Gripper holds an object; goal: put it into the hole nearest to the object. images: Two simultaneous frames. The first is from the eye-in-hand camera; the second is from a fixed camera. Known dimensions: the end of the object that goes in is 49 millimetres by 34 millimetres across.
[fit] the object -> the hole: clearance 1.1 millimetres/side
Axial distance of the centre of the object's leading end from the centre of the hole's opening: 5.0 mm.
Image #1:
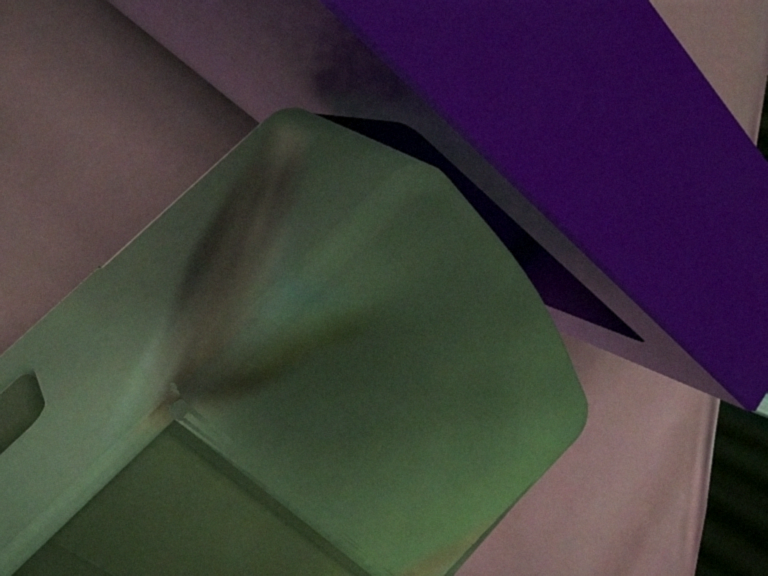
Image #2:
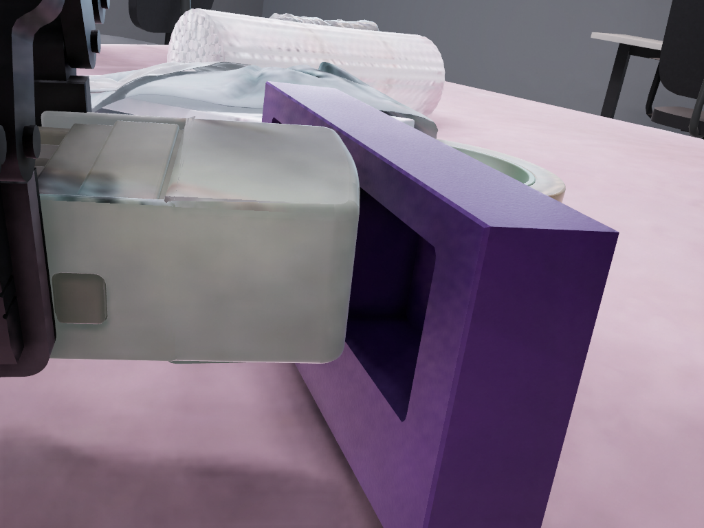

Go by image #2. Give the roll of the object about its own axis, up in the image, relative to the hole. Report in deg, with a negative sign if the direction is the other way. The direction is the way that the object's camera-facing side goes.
-8
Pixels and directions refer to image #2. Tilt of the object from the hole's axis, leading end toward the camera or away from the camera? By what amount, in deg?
12° toward
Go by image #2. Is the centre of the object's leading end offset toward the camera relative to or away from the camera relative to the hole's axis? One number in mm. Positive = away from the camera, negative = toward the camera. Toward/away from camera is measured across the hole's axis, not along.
1.8
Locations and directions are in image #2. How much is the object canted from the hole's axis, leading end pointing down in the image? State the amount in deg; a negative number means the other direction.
1
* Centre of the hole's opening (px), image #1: [465, 225]
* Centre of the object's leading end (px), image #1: [459, 246]
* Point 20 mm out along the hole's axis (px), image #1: [389, 340]
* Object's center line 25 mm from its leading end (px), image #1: [321, 382]
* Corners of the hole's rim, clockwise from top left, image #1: [288, 110], [408, 123], [650, 345], [499, 287]
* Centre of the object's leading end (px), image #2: [350, 236]
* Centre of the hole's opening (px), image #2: [373, 289]
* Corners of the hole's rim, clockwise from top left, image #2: [348, 177], [437, 249], [404, 426], [328, 317]
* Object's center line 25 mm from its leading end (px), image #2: [232, 231]
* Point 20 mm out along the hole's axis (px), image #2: [283, 288]
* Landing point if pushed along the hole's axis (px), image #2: [371, 237]
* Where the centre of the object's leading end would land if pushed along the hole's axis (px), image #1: [480, 215]
